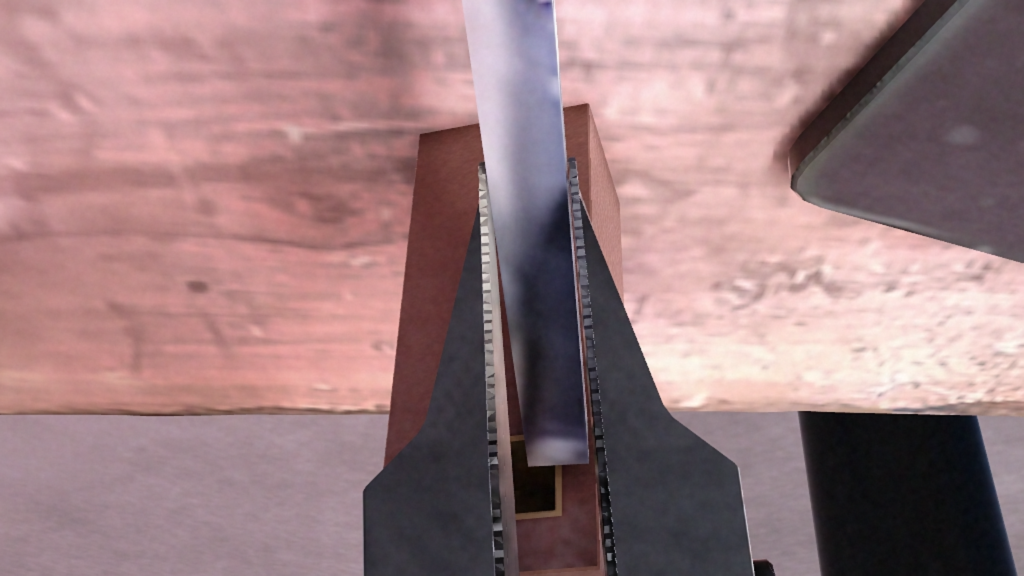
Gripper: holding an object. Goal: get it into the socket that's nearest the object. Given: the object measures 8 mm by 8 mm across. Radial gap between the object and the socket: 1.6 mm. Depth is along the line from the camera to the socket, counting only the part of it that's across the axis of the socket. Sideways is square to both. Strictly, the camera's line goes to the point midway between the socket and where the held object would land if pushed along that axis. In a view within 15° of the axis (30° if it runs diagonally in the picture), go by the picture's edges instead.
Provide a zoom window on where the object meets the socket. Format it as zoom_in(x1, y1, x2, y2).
zoom_in(450, 240, 740, 530)
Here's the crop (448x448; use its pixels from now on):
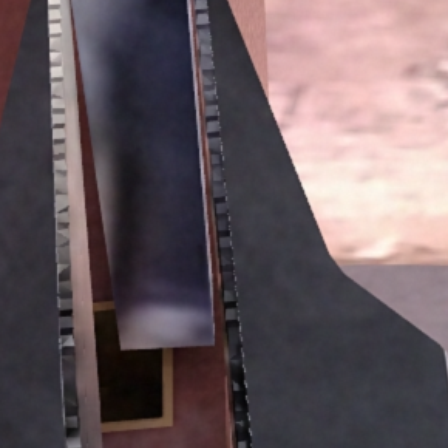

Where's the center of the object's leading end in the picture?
[167, 311]

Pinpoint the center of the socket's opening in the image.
[103, 365]

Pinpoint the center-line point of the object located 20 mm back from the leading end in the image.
[149, 147]

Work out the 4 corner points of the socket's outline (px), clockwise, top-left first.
[47, 316], [162, 303], [162, 417], [41, 428]

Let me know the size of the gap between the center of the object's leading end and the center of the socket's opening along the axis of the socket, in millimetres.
8

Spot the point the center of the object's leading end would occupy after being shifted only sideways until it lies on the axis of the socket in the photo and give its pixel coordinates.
[79, 327]

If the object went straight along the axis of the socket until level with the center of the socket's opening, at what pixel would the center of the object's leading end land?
[187, 349]

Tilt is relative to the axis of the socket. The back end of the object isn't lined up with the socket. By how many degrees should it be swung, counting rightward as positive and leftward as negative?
-14°

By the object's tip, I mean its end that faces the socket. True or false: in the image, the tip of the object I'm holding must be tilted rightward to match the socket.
True

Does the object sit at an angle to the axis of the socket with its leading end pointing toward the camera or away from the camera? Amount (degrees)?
6° toward

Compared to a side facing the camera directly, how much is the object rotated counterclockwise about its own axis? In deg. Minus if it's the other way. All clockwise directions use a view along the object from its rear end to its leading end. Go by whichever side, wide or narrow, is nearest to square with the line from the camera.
-4
